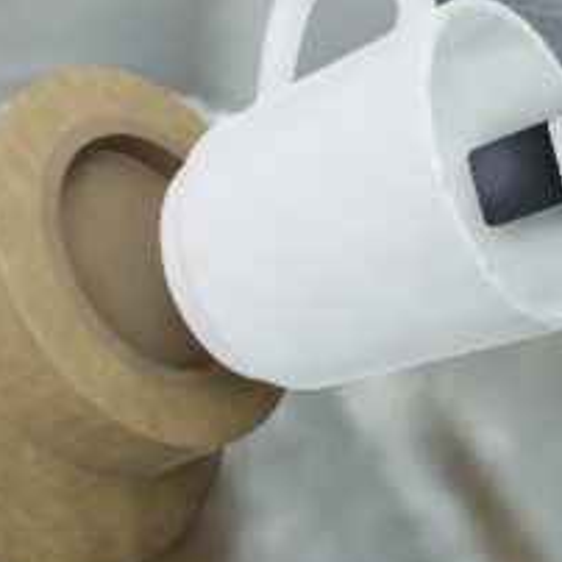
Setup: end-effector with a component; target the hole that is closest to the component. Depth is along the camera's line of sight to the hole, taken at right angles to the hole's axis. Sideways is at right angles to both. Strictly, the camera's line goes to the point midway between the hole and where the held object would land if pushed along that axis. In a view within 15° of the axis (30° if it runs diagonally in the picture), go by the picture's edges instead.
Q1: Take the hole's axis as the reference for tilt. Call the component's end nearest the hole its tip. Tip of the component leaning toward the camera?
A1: No
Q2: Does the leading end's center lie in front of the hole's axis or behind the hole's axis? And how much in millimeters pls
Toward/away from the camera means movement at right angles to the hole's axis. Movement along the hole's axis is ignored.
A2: 10.0 mm in front
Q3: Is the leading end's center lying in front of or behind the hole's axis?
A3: in front
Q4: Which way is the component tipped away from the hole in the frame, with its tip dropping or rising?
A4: rising
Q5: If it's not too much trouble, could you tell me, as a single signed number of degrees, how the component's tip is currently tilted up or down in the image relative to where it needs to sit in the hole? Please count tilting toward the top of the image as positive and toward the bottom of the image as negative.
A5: +5°
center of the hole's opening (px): [160, 250]
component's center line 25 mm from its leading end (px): [313, 239]
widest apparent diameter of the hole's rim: 256 px
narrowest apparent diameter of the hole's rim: 165 px
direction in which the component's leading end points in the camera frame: [-0.72, 0.24, 0.65]
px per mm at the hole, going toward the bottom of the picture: 3.4
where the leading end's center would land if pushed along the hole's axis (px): [166, 306]
